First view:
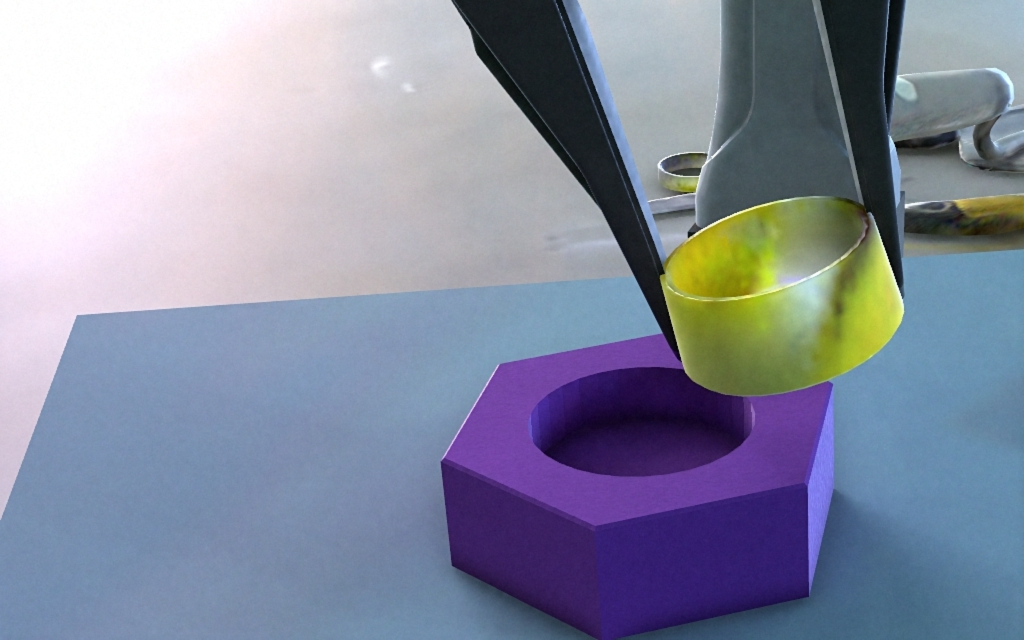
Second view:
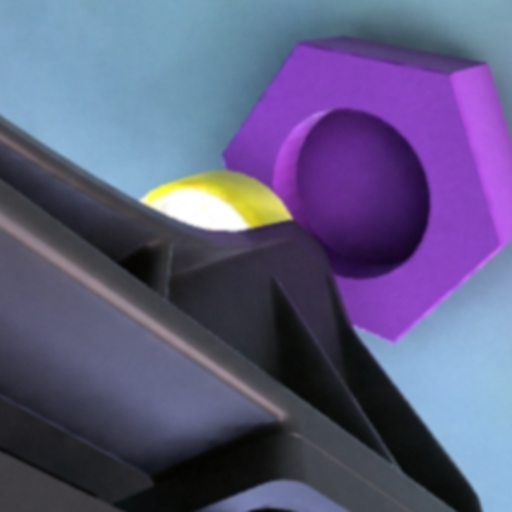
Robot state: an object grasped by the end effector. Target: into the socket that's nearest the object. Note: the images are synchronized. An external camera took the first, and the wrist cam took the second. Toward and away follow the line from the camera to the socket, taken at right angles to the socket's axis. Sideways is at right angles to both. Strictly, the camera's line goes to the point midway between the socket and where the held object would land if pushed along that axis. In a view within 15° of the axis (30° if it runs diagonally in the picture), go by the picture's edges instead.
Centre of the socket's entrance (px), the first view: (641, 418)
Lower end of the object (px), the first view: (793, 338)
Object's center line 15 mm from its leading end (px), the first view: (769, 261)
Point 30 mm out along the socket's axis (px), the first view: (632, 263)
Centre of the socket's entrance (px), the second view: (346, 196)
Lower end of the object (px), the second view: (225, 251)
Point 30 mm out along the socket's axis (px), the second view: (273, 231)
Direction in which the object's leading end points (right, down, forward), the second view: [0.42, -0.17, 0.89]
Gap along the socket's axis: 15.5 mm
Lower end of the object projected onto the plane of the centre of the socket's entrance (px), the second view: (262, 233)
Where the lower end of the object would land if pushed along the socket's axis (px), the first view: (794, 417)
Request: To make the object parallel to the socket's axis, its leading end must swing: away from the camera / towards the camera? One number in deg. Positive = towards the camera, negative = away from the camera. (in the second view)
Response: 14
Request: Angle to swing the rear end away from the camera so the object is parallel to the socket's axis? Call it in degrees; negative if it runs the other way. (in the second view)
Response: 14
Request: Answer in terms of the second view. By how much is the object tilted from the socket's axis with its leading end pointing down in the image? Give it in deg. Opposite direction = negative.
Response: 1
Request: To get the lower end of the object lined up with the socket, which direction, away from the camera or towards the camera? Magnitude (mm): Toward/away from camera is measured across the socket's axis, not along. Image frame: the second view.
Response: Towards, 26.8 mm
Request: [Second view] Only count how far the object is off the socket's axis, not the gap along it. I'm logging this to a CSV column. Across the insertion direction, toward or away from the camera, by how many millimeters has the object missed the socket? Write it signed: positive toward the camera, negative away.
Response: -26.8
